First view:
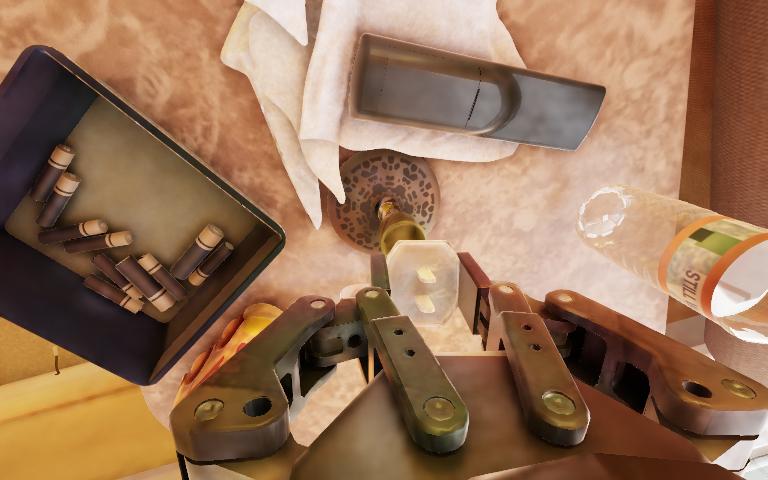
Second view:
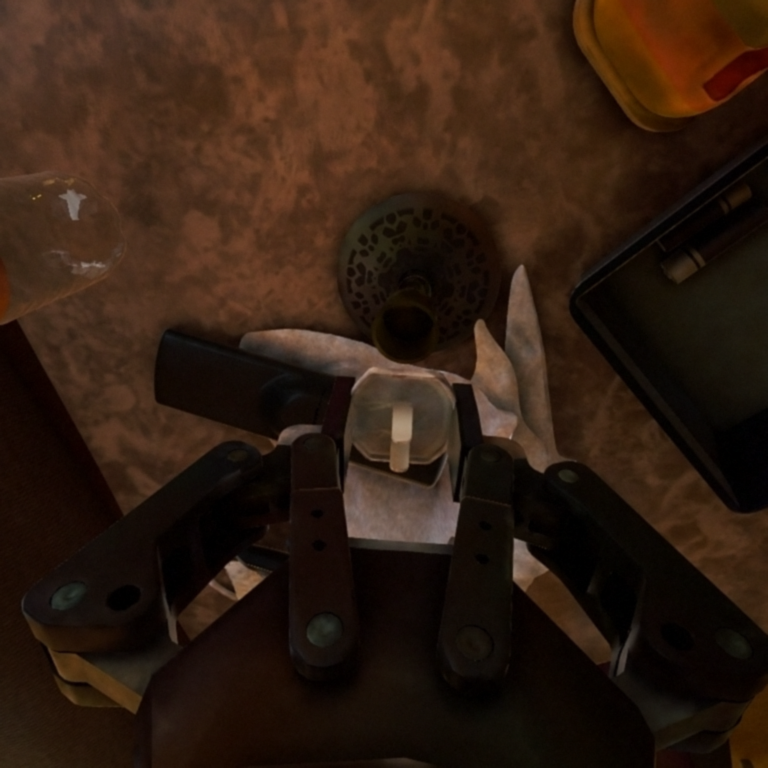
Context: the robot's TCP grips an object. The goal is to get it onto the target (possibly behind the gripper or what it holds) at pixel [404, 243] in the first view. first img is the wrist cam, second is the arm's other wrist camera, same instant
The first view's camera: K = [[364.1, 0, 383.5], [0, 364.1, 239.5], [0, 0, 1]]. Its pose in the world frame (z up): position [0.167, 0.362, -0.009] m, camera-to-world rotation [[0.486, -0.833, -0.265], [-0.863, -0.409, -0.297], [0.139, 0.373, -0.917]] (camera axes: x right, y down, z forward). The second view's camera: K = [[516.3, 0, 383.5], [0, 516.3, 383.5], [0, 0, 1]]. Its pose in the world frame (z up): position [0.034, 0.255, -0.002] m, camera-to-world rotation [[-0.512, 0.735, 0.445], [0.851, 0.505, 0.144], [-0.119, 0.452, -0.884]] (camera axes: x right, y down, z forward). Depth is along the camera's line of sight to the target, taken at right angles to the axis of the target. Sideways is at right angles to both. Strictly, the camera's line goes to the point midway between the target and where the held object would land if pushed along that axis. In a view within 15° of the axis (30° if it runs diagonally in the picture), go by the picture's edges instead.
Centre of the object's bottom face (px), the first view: (420, 282)
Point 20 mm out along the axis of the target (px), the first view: (411, 257)
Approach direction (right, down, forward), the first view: [-0.14, -0.37, 0.92]
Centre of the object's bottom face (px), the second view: (402, 415)
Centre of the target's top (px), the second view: (405, 333)
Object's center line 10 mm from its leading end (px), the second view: (401, 436)
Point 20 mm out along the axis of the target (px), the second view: (401, 351)
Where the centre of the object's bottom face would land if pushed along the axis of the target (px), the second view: (414, 346)
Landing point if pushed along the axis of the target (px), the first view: (398, 235)

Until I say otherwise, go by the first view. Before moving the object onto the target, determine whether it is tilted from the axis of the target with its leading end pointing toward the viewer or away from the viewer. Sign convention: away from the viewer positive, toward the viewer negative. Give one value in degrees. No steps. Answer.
13

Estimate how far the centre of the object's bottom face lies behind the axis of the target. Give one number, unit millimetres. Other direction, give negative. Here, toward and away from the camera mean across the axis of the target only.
-6.9

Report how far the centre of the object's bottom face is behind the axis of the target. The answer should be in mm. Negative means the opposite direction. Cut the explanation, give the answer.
-6.9

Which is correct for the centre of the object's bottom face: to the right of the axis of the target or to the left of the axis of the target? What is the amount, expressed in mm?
1.3 mm left

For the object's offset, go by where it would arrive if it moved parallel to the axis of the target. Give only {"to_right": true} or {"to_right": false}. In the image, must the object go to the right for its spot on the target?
{"to_right": true}

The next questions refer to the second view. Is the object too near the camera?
No
